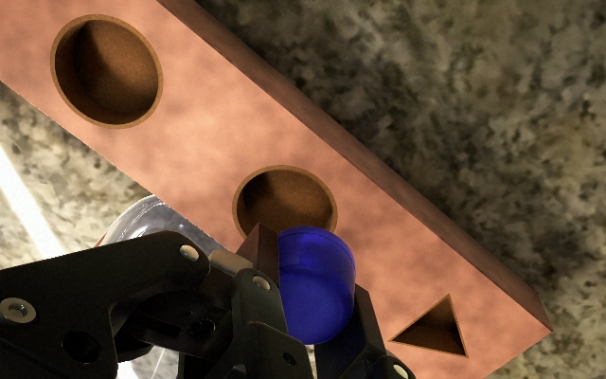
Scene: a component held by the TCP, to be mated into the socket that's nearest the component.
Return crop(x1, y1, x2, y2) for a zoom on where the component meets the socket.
crop(180, 59, 500, 379)
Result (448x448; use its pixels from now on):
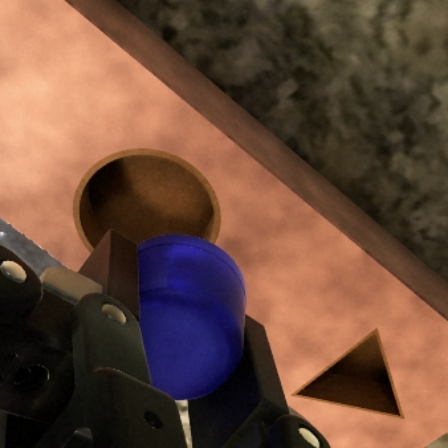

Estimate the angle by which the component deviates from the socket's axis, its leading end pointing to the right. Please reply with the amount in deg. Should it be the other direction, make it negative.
0

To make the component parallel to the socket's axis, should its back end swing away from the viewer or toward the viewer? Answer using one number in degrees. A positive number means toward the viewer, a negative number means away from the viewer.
1

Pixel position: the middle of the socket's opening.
(146, 216)

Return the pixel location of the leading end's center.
(179, 291)

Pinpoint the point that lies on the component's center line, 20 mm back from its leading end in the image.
(170, 346)

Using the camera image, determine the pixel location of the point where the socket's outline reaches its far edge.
(135, 272)

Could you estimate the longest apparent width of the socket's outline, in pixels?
136 px

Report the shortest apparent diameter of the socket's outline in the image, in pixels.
118 px

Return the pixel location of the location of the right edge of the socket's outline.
(212, 231)

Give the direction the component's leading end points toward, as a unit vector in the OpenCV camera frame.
[0.10, -0.45, 0.89]

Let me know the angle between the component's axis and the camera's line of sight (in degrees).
35°

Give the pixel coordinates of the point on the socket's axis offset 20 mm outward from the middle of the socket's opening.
(135, 256)

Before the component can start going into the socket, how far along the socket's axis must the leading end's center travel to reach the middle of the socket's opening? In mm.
31 mm

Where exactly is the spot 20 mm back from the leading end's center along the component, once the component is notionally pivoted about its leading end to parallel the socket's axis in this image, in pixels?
(170, 345)

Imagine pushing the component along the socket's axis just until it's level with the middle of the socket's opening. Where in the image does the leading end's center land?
(189, 225)
